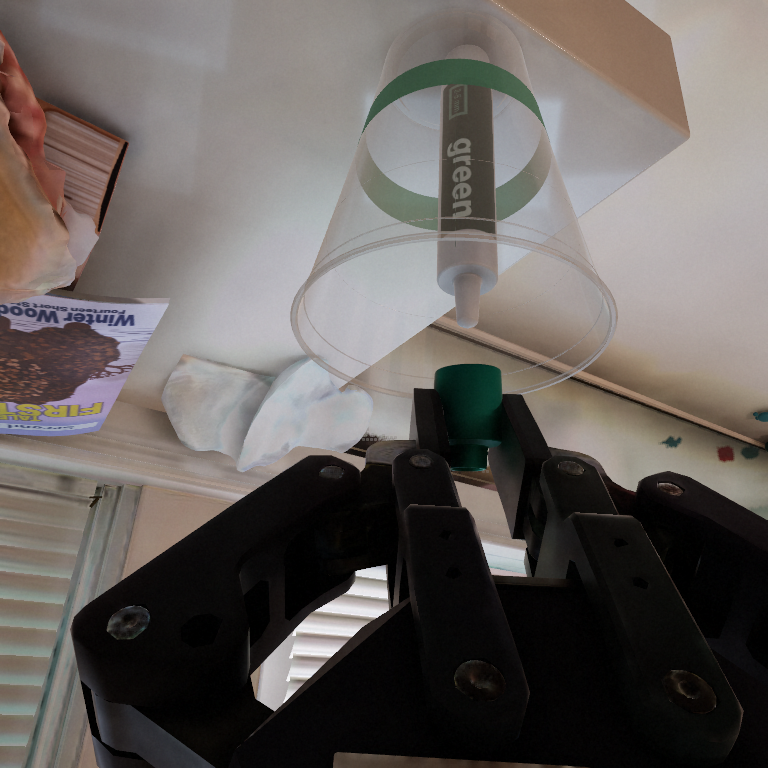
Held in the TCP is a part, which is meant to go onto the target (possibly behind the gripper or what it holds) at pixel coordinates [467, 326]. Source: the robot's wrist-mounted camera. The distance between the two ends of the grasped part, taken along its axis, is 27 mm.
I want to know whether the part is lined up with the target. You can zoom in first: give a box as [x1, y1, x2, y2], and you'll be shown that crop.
[370, 280, 570, 480]
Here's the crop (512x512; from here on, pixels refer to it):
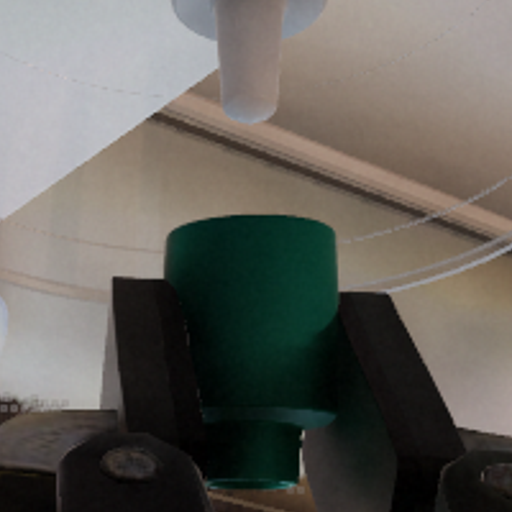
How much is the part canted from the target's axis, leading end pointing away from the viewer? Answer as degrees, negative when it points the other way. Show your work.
If it were straight, the part would be seen about 63° from end-on
It's seen about 74° from end-on
Its back end leans 74 - 63 = 11° away from the viewer, so its leading end points toward the viewer
=> -11
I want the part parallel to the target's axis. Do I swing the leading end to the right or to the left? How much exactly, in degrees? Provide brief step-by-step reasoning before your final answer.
Leading end at [249, 232]
20 mm back along its center line: [247, 416]
If it were straight, that would be at [249, 406]
The difference has a component of 2.0 px to the left
At about 9.72 px/mm, that's 2.0 / 9.72 = 0.2 mm
Its back end leans asin(0.2 / 20) = 1° that way, so its leading end points to the right
=> 1° left
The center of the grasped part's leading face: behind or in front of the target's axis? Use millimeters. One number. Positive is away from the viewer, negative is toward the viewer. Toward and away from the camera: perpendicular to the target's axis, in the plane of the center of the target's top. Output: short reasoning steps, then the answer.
Leading end at [249, 232], target at [249, 119]
Gap along the axis ≈ 13.0 mm
Pushed straight on, it lands at [249, 128]
Its miss has a component of 8.6 px away from the viewer
Scale that way ≈ 4.6 px/mm
Offset = 8.6 / 4.6 = 1.9 mm
=> 1.9
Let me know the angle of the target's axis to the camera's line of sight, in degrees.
59
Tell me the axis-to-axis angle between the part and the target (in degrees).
11
